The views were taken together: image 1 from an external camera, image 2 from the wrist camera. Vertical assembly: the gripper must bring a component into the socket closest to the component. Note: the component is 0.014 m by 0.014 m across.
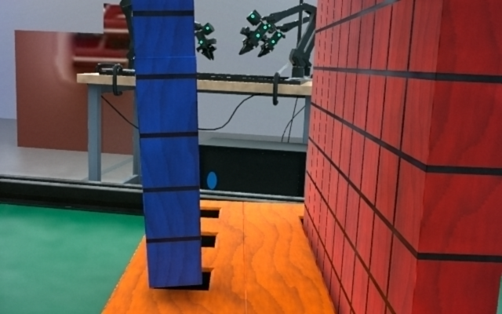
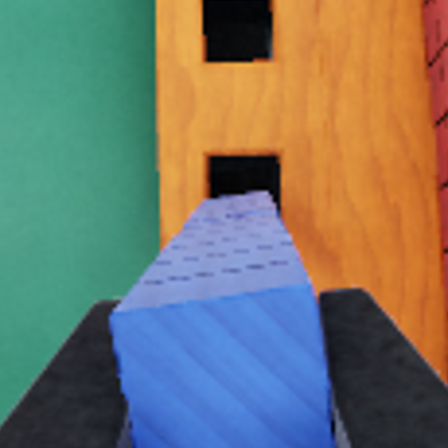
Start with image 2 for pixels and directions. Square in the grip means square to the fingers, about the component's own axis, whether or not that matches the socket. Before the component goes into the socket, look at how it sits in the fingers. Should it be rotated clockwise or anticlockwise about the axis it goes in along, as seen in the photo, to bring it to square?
It should be rotated clockwise.
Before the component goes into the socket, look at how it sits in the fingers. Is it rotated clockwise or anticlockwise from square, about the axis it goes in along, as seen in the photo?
It's rotated anticlockwise from square.
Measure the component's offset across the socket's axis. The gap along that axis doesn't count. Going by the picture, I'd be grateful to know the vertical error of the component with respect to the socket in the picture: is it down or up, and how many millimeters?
Down, 8.8 mm
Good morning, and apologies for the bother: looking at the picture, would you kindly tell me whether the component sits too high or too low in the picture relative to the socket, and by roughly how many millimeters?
Too low, by 8.8 mm
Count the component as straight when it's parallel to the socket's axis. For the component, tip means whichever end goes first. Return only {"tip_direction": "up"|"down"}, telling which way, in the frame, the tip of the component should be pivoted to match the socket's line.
{"tip_direction": "down"}
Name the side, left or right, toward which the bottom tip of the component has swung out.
right
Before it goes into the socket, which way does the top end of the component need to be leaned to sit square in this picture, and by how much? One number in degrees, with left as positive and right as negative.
-2.0°
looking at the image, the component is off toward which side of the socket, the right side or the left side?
the left side
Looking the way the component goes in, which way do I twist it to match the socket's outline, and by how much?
Clockwise, 7.0°
